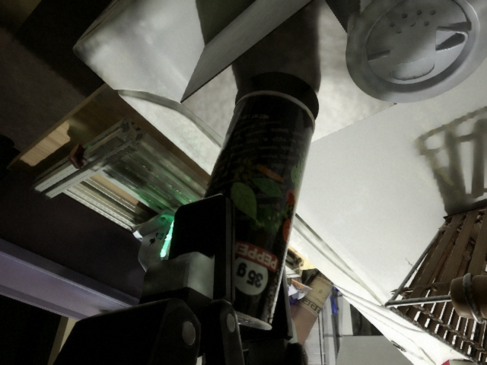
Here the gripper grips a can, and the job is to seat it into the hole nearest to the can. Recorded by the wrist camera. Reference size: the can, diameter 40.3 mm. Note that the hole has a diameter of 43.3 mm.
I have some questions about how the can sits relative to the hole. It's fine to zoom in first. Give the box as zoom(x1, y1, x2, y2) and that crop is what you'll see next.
zoom(90, 50, 370, 330)
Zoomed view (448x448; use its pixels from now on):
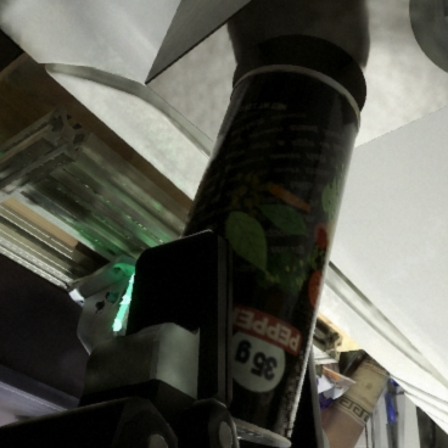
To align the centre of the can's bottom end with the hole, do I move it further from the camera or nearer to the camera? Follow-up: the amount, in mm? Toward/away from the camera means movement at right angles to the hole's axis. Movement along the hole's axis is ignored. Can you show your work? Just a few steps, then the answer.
Leading end at (294, 112), hole at (298, 92)
Gap along the axis ≈ 12.0 mm
Pushed straight in, it lands at (299, 86)
Its miss has a component of 6.2 px nearer to the camera
Scale that way ≈ 2.45 px/mm
Offset = 6.2 / 2.45 = 2.5 mm
Answer: further, 2.5 mm
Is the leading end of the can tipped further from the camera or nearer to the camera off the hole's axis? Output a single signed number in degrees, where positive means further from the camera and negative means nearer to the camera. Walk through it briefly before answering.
If it were straight, the can would be seen about 42° from end-on
It's seen about 52° from end-on
Its tail end leans 52 - 42 = 10° further from the camera, so its leading end points nearer to the camera
Answer: -10
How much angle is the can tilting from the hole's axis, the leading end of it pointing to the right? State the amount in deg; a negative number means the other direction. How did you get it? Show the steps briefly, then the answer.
Leading end at (294, 112)
50 mm back along its center line: (252, 257)
If it were straight, that would be at (271, 247)
The difference has a component of 18.0 px to the left
At about 3.89 px/mm, that's 18.0 / 3.89 = 4.6 mm
Its tail end leans asin(4.6 / 50) = 5° that way, so its leading end points to the right
Answer: 5
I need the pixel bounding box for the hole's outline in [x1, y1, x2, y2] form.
[232, 34, 366, 140]
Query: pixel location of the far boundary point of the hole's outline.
(290, 139)
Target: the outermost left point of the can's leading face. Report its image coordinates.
(231, 97)
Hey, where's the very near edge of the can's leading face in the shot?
(301, 65)
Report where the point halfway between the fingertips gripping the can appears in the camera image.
(232, 285)
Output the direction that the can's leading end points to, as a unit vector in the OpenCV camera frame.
[0.27, -0.85, 0.45]
